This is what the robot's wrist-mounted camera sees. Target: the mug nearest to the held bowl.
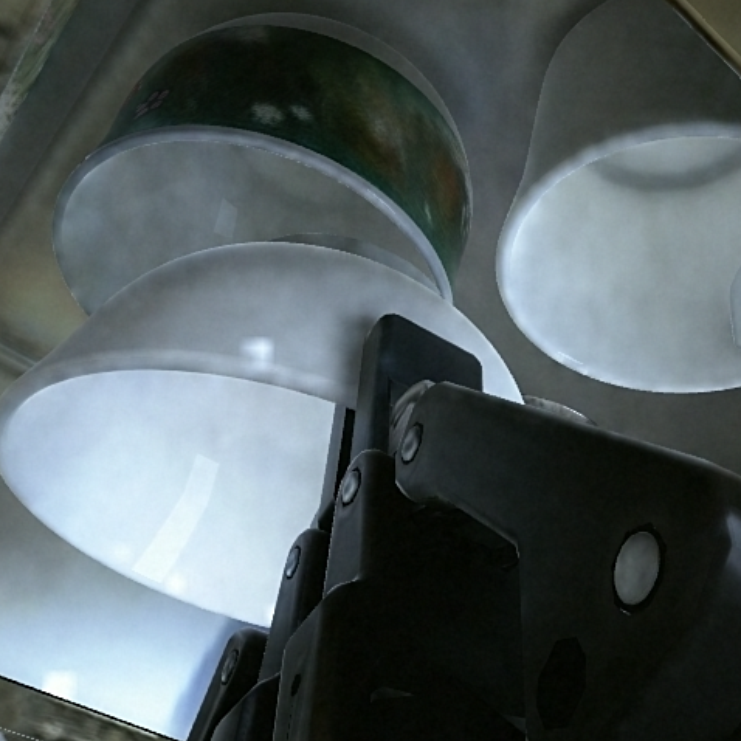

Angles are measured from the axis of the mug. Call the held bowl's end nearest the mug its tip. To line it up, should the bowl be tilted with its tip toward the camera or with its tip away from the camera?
Tilt it 1.9° with its tip away from the camera.

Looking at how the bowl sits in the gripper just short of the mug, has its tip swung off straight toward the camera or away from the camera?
Its tip has swung 1.9° toward the camera.

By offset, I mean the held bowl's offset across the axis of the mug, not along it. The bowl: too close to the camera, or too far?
Too close

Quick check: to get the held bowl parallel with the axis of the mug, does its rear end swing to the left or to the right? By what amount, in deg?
Right, 0.4 degrees

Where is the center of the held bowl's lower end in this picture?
[342, 314]

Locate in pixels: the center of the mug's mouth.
[251, 300]

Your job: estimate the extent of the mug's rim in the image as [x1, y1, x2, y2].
[59, 143, 442, 414]

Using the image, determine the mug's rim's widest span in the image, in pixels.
397 px

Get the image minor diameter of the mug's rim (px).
247 px

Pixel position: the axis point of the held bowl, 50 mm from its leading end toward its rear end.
[290, 475]

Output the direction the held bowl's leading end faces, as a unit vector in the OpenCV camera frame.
[0.17, -0.73, 0.66]

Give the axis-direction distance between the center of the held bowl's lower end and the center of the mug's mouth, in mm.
9 mm

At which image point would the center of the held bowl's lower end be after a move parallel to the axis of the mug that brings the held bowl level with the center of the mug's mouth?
[349, 290]
